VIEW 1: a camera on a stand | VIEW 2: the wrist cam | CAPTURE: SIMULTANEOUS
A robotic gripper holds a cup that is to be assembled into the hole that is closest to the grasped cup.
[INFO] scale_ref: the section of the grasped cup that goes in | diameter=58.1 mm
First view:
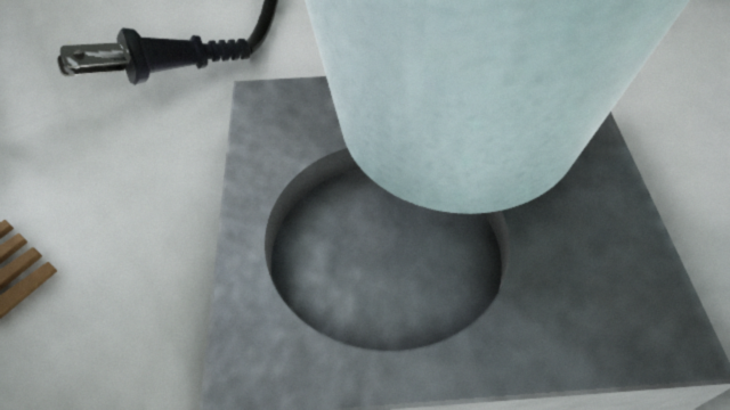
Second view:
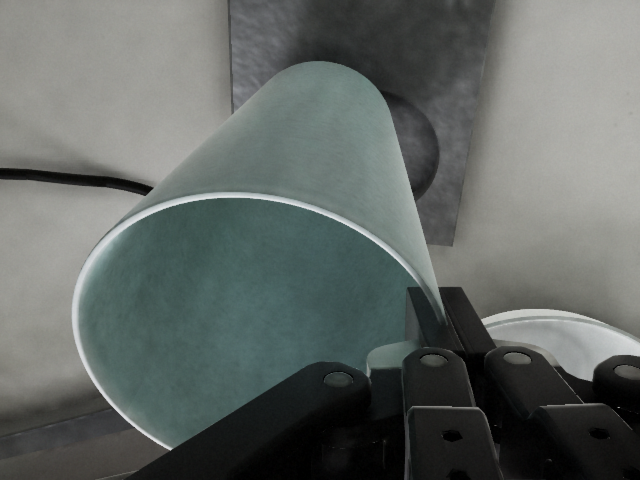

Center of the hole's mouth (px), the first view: (386, 233)
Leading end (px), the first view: (457, 121)
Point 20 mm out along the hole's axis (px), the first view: (388, 183)
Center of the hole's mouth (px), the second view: (368, 156)
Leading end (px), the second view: (321, 129)
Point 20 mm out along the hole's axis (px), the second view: (365, 178)
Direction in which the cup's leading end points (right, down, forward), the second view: [0.12, -0.55, 0.83]
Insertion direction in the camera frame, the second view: [0.12, -0.54, 0.83]
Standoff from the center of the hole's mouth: 18.1 mm
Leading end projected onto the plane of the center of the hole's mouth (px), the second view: (326, 112)
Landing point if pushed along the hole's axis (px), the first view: (449, 169)

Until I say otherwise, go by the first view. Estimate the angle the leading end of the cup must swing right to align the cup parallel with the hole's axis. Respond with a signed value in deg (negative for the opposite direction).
-0.6

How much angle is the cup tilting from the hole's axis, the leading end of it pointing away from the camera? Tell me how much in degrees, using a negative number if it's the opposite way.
0.6

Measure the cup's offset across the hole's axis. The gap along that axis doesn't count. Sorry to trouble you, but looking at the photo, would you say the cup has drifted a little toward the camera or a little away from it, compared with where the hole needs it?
away

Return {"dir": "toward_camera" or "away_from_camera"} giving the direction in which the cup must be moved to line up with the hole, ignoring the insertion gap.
{"dir": "toward_camera"}
